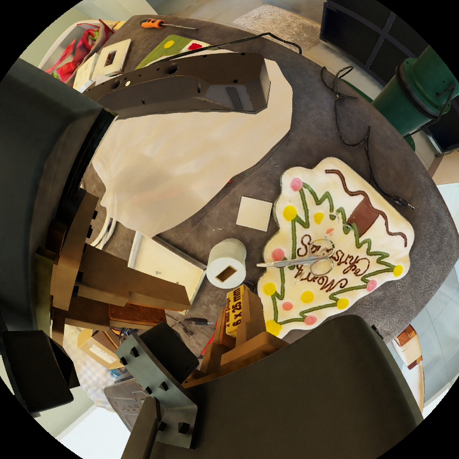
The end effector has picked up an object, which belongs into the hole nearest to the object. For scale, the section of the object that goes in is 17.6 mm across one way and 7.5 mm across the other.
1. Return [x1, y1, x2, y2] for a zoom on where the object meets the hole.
[160, 210, 290, 340]
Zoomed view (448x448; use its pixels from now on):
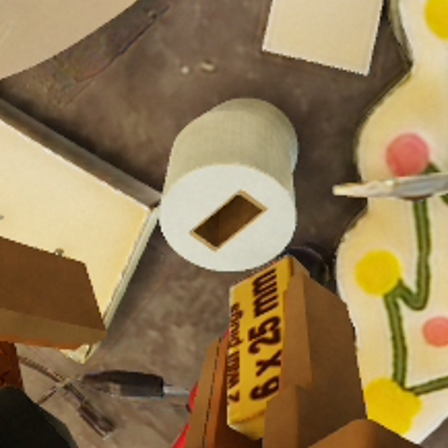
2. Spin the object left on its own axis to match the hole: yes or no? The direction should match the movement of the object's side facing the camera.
Yes
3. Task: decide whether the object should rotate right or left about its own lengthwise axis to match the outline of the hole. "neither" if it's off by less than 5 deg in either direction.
Left
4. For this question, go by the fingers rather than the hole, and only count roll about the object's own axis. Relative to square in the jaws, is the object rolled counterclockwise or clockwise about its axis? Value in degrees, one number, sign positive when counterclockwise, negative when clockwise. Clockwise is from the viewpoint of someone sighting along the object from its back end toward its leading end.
-12
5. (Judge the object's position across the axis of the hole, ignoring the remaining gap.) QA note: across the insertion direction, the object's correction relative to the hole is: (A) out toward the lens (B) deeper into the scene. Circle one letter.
B
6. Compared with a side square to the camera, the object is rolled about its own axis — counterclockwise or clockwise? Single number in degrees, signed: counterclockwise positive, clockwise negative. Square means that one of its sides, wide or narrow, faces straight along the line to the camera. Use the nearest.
35
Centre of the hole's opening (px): (227, 221)
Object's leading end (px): (268, 276)
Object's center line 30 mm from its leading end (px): (270, 375)
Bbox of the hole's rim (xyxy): [192, 192, 262, 248]
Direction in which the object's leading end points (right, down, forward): [0.02, -0.40, 0.91]
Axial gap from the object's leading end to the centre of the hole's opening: 32.7 mm
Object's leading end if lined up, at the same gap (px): (223, 301)
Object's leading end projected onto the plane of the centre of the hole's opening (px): (266, 197)
